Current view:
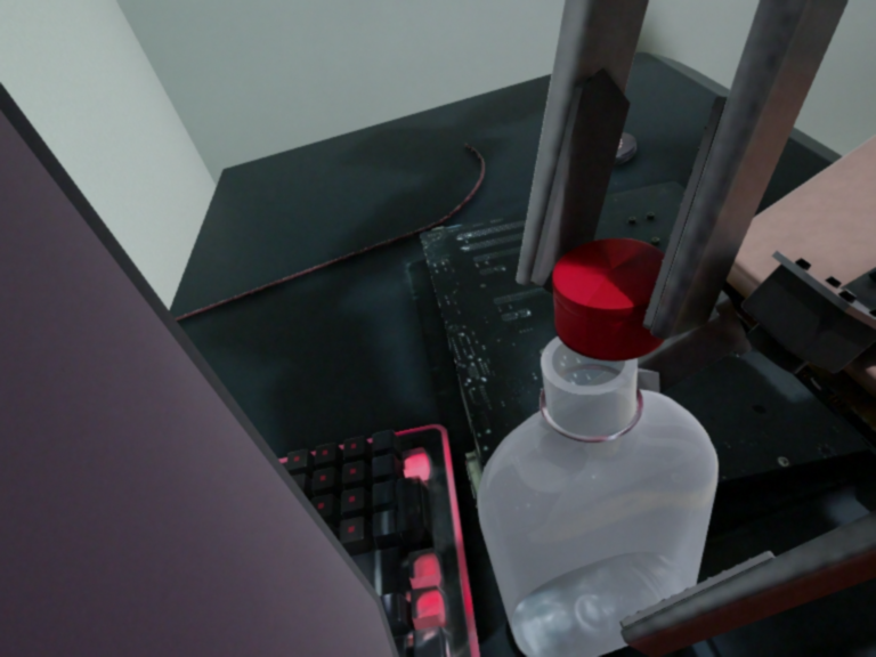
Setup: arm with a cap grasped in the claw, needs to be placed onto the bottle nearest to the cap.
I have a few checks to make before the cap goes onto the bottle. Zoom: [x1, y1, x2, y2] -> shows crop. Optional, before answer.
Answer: [450, 220, 700, 470]
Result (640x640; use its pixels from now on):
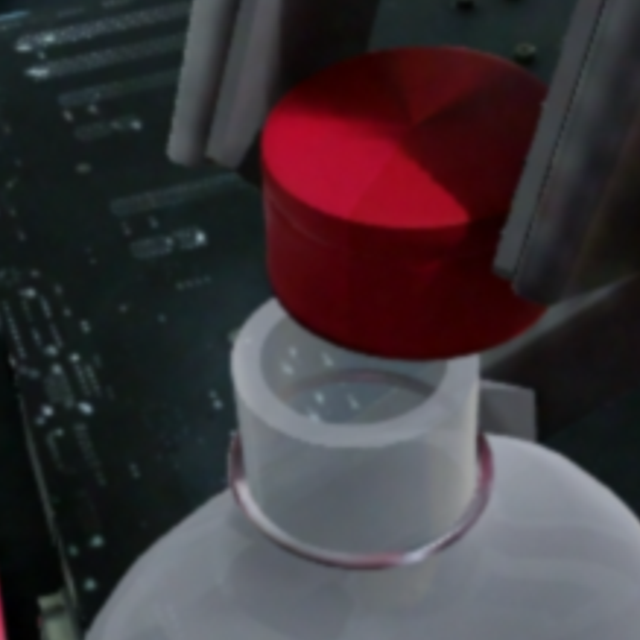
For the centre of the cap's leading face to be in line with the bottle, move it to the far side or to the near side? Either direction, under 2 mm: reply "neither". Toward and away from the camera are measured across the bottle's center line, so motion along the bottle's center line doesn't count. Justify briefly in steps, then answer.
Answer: Lower end at [411, 258], bottle at [351, 356]
Gap along the axis ≈ 3.3 mm
Pushed straight on, it lands at [411, 280]
Its miss has a component of 74.5 px to the far side
Scale that way ≈ 6.53 px/mm
Offset = 74.5 / 6.53 = 11.4 mm
Answer: Near side
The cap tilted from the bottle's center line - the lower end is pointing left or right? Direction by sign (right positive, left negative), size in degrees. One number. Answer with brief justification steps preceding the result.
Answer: Lower end at [411, 258]
10 mm back along its center line: [411, 187]
If it were straight, that would be at [410, 186]
The difference has a component of 1.6 px right
At about 10.2 px/mm, that's 1.6 / 10.2 = 0.2 mm
Its tail end leans asin(0.2 / 10) = 1° that way, so its lower end points left
Answer: -1
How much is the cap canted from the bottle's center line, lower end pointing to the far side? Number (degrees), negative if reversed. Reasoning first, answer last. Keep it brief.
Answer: If it were straight, the cap would be seen about 48° from end-on
It's seen about 47° from end-on
Its tail end leans 48 - 47 = 1° to the near side, so its lower end points to the far side
Answer: +1
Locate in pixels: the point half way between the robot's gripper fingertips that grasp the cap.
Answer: [404, 204]
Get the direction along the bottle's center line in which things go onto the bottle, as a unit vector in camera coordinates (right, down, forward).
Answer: [0.22, 0.73, 0.64]
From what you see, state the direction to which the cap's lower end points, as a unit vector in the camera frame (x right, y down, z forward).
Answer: [0.21, 0.73, 0.66]
